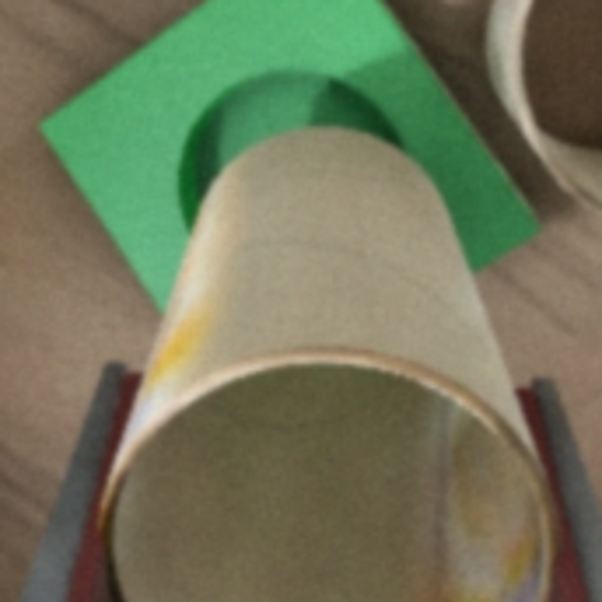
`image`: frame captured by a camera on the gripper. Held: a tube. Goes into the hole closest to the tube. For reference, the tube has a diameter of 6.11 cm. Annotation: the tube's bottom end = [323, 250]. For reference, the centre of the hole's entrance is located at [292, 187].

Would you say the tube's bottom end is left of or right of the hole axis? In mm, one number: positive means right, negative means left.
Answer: 11
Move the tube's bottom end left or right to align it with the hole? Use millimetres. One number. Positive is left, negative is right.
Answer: 11
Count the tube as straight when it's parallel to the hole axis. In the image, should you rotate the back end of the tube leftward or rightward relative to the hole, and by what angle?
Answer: Leftward, 8.2°
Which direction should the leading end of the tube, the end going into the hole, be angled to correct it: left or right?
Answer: right
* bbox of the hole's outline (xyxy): [178, 70, 411, 304]
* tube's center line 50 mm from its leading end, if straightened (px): [284, 319]
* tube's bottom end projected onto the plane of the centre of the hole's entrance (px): [334, 230]
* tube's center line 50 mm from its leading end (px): [324, 367]
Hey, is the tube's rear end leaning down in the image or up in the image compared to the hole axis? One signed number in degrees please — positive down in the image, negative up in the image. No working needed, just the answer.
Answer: 10.2
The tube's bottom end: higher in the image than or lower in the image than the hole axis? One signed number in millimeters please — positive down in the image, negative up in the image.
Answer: 11
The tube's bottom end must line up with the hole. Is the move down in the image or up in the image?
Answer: up
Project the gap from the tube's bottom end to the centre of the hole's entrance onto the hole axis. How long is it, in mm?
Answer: Unclear when looking along the axis: probably 17 to 41 mm. A look from the side would settle it.
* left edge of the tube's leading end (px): [194, 252]
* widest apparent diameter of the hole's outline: 239 px
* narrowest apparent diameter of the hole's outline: 229 px
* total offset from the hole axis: 16 mm
